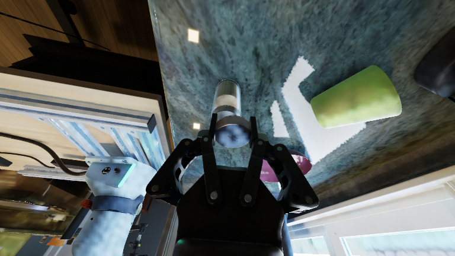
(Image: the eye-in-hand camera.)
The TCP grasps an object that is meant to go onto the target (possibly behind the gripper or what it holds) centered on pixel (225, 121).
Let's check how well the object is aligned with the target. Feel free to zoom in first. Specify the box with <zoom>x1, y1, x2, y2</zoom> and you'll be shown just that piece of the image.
<zoom>190, 70, 290, 170</zoom>
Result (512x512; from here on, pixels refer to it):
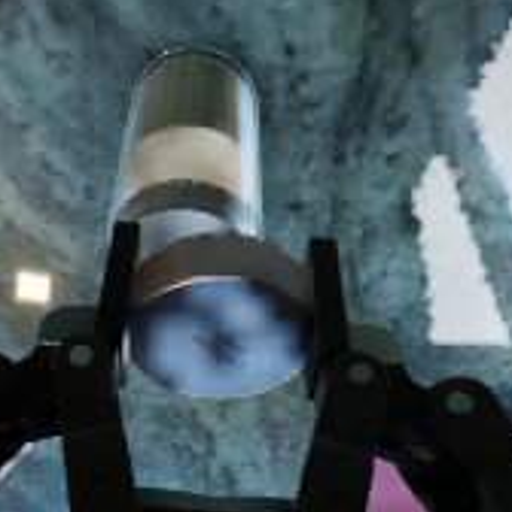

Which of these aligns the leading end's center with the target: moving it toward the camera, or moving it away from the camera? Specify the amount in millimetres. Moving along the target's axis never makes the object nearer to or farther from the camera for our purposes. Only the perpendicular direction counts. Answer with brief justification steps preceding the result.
Leading end at (219, 299), target at (183, 263)
Gap along the axis ≈ 18.7 mm
Pushed straight on, it lands at (220, 248)
Its miss has a component of 17.5 px toward the camera
Scale that way ≈ 2.67 px/mm
Offset = 17.5 / 2.67 = 6.6 mm
=> away, 6.6 mm

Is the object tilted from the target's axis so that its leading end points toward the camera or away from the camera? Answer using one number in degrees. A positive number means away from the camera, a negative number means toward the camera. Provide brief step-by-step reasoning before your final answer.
Leading end at (219, 299)
10 mm back along its center line: (218, 329)
If it were straight, that would be at (218, 330)
The difference has a component of 0.4 px toward the camera
At about 2.71 px/mm, that's 0.4 / 2.71 = 0.1 mm
Its back end leans asin(0.1 / 10) = 1° that way, so its leading end points away from the camera
=> 1

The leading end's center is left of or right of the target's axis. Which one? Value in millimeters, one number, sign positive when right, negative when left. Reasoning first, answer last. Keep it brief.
Leading end at (219, 299), target at (183, 263)
Gap along the axis ≈ 18.7 mm
Pushed straight on, it lands at (220, 248)
Its miss has a component of 36.3 px right
Scale that way ≈ 3.71 px/mm
Offset = 36.3 / 3.71 = 9.8 mm
=> 9.8
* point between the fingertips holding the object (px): (221, 247)
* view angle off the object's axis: 46°
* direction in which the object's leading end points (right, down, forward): [0.04, -0.72, 0.69]
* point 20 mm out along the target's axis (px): (178, 318)
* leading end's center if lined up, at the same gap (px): (179, 314)
